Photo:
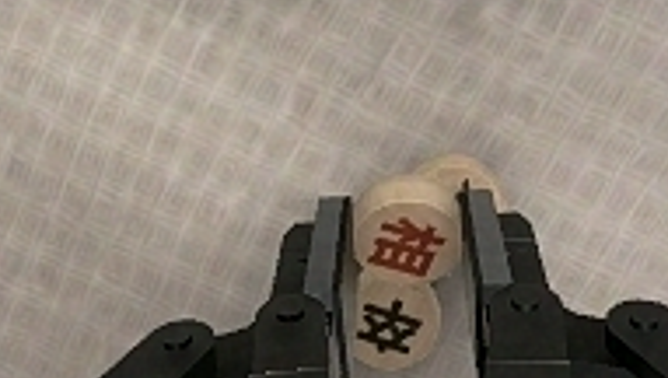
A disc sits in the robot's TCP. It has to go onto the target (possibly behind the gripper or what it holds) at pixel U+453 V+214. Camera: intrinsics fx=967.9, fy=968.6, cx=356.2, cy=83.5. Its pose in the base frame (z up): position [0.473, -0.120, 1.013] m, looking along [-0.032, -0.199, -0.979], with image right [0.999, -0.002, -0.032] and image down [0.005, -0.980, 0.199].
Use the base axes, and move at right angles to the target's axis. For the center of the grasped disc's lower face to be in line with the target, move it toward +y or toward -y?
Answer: -y
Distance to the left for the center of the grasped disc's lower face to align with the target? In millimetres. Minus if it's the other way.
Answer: -10.4
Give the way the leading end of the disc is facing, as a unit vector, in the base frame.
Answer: [0.00, 0.32, -0.95]
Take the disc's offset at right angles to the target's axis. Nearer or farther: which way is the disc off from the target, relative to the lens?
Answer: Nearer
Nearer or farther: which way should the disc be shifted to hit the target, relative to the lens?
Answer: Farther
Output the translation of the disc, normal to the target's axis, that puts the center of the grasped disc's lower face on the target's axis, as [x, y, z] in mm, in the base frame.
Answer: [11.0, -3.4, 0.0]
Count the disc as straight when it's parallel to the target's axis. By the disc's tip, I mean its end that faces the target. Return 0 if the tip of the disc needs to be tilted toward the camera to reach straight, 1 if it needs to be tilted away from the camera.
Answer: 1
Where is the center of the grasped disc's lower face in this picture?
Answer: x=406, y=214
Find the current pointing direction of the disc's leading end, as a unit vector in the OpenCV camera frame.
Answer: [0.03, -0.50, 0.86]
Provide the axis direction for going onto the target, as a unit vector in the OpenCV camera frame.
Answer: [0.03, -0.20, 0.98]
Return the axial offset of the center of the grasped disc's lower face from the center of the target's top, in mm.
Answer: 10.0
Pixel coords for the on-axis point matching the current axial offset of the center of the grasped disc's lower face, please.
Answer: x=456, y=229
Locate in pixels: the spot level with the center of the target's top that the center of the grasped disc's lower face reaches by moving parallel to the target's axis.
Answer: x=405, y=199
